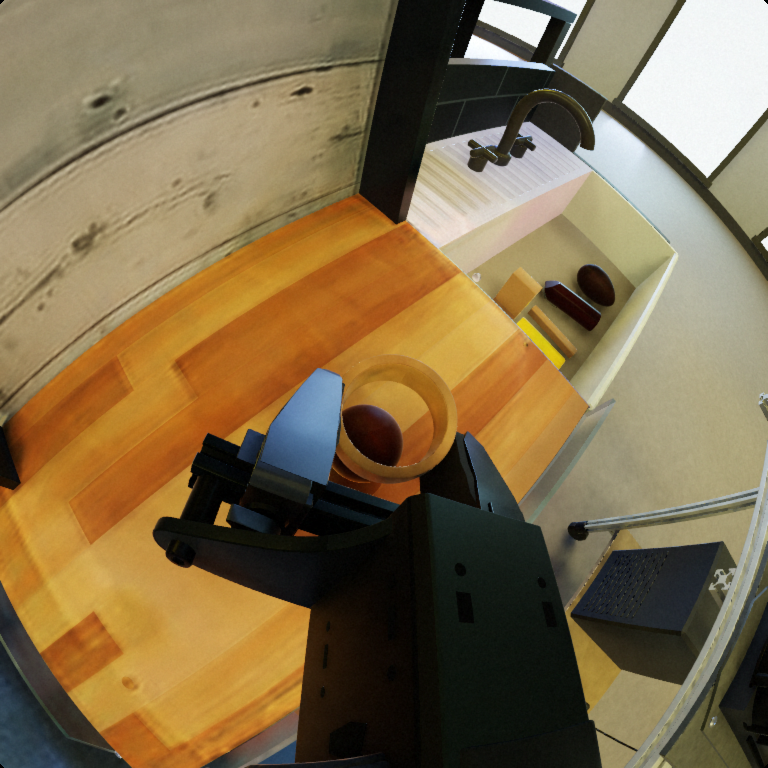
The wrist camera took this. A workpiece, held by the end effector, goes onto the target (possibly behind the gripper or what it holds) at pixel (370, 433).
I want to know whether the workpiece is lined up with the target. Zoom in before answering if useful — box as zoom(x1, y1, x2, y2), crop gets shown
zoom(270, 340, 470, 540)
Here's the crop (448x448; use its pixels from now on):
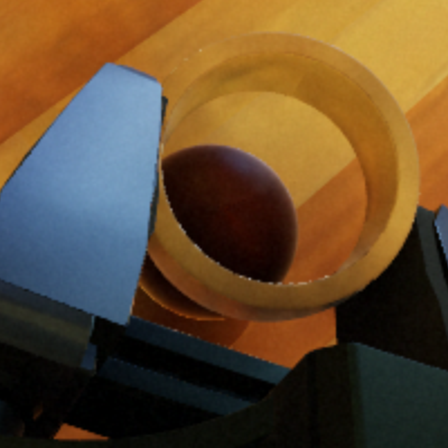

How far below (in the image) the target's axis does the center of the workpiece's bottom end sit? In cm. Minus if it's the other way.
-0.22

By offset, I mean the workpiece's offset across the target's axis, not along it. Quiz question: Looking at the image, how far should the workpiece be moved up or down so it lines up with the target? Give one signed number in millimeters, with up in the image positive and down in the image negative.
-2.2 mm

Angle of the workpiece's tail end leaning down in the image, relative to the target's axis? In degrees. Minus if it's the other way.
1

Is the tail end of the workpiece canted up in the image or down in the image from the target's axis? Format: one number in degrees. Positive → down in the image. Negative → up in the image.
1

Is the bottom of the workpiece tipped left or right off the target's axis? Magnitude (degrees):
0°

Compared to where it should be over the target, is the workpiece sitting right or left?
right

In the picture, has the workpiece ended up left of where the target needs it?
No

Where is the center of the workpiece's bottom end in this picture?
(262, 191)

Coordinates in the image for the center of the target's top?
(224, 208)

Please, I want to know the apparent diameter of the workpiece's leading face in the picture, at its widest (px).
261 px

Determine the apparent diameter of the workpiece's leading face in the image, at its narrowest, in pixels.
247 px

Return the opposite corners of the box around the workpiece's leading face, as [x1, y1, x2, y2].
[130, 70, 387, 322]

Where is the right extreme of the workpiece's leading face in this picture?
(387, 197)

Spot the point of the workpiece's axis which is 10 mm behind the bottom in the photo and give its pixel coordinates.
(275, 174)

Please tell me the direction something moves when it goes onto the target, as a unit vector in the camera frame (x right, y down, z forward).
[-0.18, 0.37, 0.91]

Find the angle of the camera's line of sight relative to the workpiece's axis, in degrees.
18°

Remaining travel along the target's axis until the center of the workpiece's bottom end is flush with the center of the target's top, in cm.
0.30 cm

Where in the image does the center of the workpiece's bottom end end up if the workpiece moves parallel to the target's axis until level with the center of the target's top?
(259, 196)

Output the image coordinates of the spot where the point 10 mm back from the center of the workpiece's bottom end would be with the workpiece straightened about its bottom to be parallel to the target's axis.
(275, 173)

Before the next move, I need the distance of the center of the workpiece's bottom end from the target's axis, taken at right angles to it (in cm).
0.60 cm
